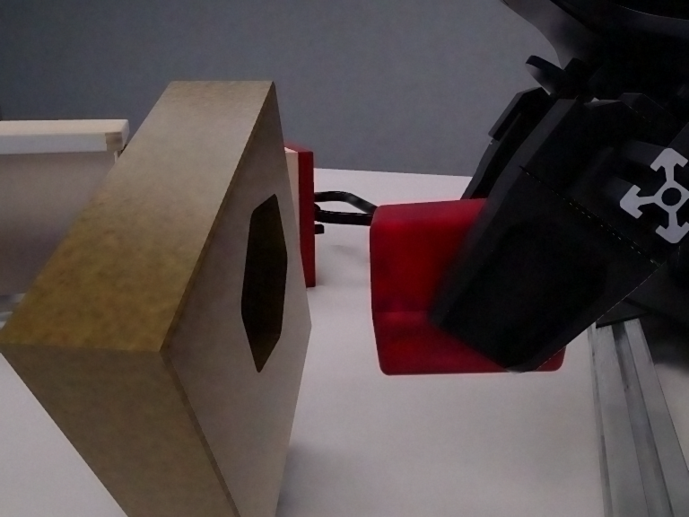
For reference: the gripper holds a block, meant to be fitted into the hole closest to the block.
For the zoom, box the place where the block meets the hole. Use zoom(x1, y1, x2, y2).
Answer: zoom(150, 137, 530, 517)
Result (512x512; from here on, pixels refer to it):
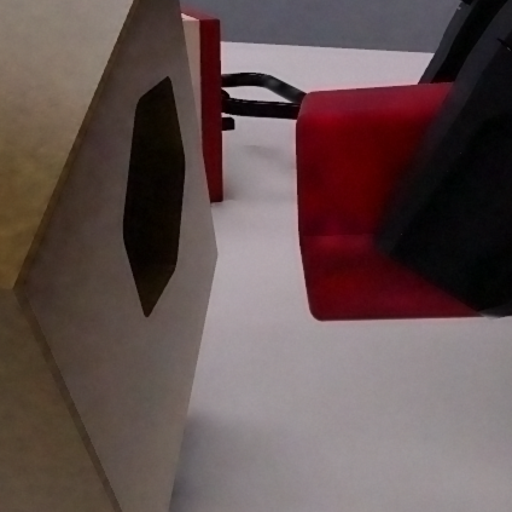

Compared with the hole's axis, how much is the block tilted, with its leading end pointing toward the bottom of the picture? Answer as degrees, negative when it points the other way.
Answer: 5

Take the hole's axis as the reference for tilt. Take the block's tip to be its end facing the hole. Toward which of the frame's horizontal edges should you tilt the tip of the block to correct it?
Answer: Toward the top edge

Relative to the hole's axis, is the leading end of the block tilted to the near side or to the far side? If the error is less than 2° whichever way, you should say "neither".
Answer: neither

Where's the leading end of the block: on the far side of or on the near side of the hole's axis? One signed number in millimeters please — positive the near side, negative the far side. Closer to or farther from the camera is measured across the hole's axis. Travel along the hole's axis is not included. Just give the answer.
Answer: 0.4

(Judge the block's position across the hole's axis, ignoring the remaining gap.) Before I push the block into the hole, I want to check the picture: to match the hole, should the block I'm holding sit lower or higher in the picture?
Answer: higher
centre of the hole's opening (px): (158,193)
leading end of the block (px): (305,203)
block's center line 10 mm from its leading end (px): (359,201)
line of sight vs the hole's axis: 76°
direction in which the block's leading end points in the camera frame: [-0.99, 0.05, 0.13]
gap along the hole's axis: 28.1 mm
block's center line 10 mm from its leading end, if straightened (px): (360,205)
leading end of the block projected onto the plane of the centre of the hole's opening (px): (158,197)
